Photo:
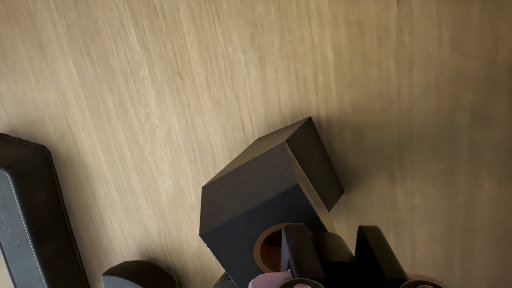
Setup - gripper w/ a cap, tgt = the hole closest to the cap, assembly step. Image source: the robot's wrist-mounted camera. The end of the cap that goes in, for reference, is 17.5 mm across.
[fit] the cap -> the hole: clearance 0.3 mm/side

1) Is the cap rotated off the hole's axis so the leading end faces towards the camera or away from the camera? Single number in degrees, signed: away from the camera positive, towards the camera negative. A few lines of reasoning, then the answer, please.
If it were straight, the cap would be seen about 36° from end-on
It's seen about 29° from end-on
Its rear end leans 36 - 29 = 7° towards the camera, so its leading end points away from the camera
=> 7

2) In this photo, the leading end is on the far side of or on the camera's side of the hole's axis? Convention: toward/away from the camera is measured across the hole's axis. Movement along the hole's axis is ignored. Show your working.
Leading end at (324, 253), hole at (286, 251)
Gap along the axis ≈ 7.8 mm
Pushed straight in, it lands at (320, 240)
Its miss has a component of 2.2 px towards the camera
Scale that way ≈ 2.46 px/mm
Offset = 2.2 / 2.46 = 0.9 mm
=> Camera's side
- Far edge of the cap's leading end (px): (330, 273)
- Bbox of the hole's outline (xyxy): [259, 228, 312, 273]
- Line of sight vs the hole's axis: 34 degrees
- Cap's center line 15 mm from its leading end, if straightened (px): (334, 281)
